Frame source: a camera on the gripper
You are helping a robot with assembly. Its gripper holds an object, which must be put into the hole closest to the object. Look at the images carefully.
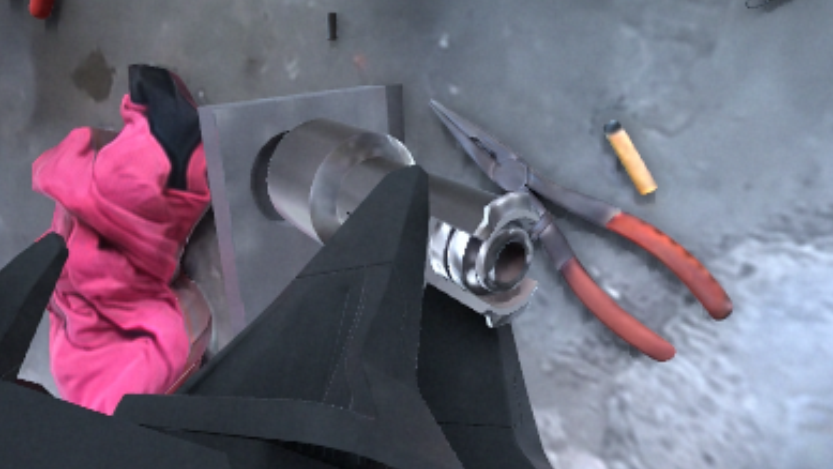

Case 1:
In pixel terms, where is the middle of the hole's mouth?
(295, 178)

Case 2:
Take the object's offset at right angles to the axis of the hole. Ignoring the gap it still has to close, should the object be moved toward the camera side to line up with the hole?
No

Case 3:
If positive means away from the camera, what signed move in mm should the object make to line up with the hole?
+12.5 mm

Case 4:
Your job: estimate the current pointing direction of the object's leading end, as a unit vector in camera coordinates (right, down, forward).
[-0.54, -0.23, 0.81]

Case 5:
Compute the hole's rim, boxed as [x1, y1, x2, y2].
[250, 129, 336, 226]

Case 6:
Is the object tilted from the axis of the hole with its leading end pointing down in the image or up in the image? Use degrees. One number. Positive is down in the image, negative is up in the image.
-5.8

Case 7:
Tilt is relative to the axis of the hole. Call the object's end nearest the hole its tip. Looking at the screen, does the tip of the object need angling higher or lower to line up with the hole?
Lower

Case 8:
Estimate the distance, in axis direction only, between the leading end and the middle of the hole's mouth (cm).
3.74 cm

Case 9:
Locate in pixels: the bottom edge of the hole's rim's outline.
(283, 225)

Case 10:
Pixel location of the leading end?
(319, 174)

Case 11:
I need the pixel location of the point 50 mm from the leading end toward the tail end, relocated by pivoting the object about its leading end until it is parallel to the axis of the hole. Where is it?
(412, 196)

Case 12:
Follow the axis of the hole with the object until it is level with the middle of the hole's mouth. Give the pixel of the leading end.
(271, 162)

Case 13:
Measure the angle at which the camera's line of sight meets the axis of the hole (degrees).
29.3°
